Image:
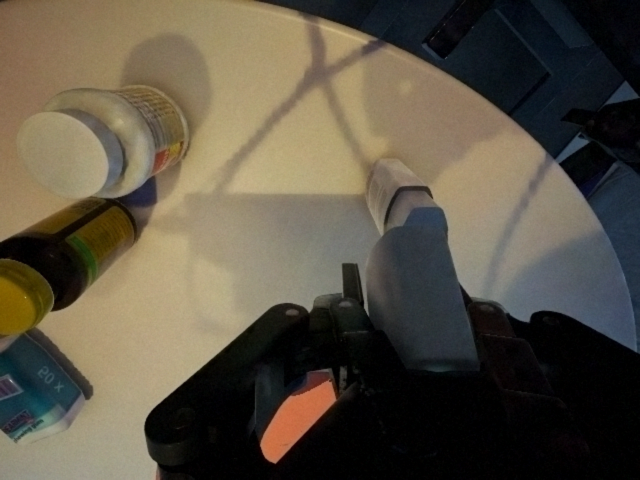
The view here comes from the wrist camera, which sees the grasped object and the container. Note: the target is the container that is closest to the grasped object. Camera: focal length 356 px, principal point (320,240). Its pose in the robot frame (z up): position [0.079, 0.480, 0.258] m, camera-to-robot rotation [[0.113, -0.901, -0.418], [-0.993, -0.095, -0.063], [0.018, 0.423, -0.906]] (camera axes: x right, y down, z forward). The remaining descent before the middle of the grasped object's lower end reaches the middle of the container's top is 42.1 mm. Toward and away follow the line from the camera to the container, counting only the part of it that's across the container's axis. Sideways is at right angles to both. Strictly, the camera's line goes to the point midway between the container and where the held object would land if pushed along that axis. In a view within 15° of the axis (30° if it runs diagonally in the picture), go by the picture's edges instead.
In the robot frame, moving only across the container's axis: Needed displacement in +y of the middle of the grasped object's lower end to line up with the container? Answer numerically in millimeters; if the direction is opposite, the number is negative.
-21.3
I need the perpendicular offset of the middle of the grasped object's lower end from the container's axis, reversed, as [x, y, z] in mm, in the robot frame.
[-10.5, -21.3, 0.0]
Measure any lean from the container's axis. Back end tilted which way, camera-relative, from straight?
Away from the camera.
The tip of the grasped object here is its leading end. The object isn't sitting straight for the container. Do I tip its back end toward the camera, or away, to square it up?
Toward
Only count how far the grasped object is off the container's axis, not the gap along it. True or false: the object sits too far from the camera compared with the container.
False
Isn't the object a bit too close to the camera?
Yes
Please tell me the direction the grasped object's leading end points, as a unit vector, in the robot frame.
[0.47, 0.04, -0.88]
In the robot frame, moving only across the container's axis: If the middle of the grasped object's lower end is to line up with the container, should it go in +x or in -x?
-x
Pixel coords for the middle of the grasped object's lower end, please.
(404,263)
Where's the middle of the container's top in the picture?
(422,245)
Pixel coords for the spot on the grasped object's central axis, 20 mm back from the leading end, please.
(413,313)
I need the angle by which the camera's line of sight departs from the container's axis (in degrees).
31
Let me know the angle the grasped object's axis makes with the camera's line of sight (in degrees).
58
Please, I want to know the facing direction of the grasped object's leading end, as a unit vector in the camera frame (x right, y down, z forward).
[-0.01, -0.80, 0.60]
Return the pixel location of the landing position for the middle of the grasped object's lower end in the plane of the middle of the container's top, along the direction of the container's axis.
(384,221)
